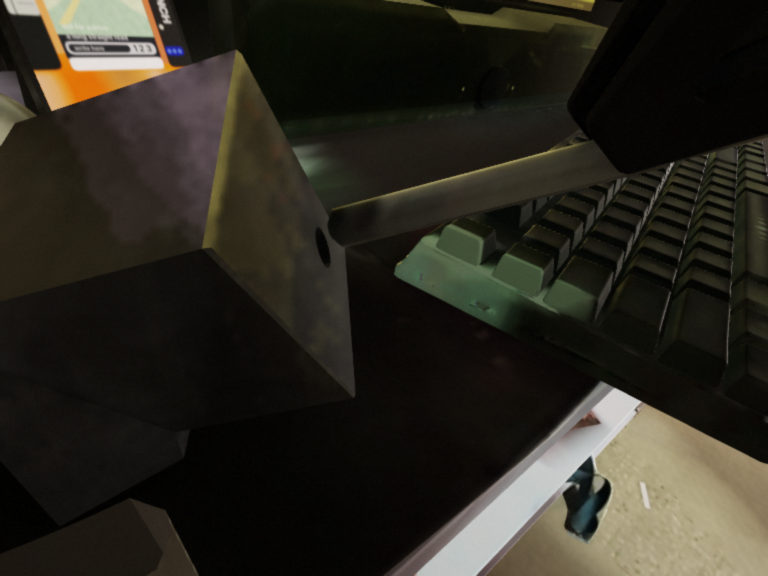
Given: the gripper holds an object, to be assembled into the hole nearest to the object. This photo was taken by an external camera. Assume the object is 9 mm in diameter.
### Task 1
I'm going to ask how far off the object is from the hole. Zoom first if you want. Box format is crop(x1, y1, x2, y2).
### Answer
crop(240, 130, 460, 350)
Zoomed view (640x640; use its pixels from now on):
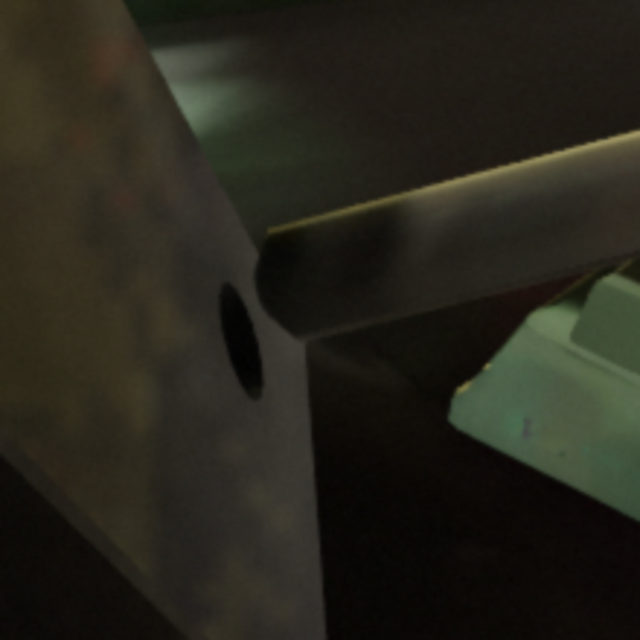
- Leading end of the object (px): (262, 291)
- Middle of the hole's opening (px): (242, 341)
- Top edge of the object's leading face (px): (249, 242)
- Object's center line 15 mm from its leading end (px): (447, 244)
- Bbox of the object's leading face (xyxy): [244, 242, 279, 340]
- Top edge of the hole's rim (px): (225, 281)
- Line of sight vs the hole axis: 75 degrees
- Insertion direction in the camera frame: [-0.96, 0.22, 0.14]
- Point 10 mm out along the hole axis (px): (361, 311)
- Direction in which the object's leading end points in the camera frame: [-0.96, 0.22, 0.15]
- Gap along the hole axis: 3.1 mm
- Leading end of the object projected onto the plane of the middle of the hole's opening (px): (225, 301)
